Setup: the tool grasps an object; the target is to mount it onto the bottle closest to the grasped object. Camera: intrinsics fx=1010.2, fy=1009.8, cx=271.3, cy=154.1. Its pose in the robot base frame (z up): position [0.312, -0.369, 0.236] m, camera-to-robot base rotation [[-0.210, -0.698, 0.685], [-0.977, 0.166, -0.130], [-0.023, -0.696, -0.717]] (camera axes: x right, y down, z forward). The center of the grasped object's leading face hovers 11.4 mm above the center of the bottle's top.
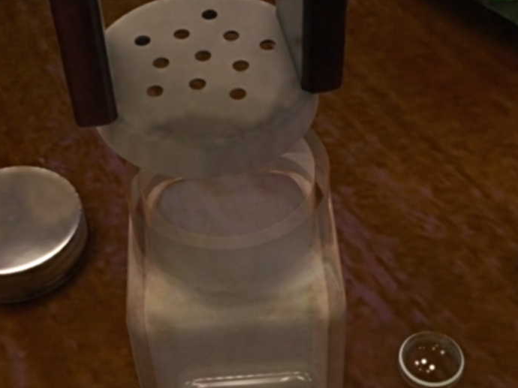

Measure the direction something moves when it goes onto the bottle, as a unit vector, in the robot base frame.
[0.00, 0.00, -1.00]

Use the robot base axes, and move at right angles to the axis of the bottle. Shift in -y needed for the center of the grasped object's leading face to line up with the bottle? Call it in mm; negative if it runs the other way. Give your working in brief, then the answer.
Move right ≈ 2.7 mm, along [-0.11, -0.99, 0.00]
Move away from the camera ≈ -7.3 mm, along [0.99, -0.11, 0.00]
y: 2.7 × -0.99 + -7.3 × -0.11 = -1.9 mm
Final answer: 1.9

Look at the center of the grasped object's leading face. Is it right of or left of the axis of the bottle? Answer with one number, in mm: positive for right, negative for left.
-2.7

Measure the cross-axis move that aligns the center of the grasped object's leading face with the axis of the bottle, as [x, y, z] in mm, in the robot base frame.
[-7.6, -1.9, 0.0]

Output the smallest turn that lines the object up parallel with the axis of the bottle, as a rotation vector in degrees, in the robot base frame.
[-1, 0, 0]

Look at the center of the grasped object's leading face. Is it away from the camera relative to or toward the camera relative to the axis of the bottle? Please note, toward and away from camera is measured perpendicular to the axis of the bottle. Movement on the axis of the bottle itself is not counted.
away

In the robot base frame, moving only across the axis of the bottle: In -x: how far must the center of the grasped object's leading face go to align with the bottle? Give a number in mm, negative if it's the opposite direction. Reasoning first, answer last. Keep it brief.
Move right ≈ 2.7 mm, along [-0.11, -0.99, 0.00]
Move away from the camera ≈ -7.3 mm, along [0.99, -0.11, 0.00]
x: 2.7 × -0.11 + -7.3 × 0.99 = -7.5 mm
Final answer: 7.5

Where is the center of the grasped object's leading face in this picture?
(205, 97)

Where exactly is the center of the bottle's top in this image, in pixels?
(227, 169)

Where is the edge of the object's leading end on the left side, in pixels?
(92, 105)

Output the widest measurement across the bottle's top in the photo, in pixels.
206 px

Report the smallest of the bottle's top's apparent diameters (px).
149 px

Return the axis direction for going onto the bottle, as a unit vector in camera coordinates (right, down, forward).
[0.02, 0.70, 0.72]

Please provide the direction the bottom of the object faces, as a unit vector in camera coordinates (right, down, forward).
[0.01, 0.70, 0.71]

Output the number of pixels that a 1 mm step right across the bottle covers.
5.5

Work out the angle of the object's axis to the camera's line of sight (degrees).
48°

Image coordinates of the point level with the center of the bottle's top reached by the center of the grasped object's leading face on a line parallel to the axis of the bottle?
(209, 142)

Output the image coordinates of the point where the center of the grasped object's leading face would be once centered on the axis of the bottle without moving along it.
(223, 124)
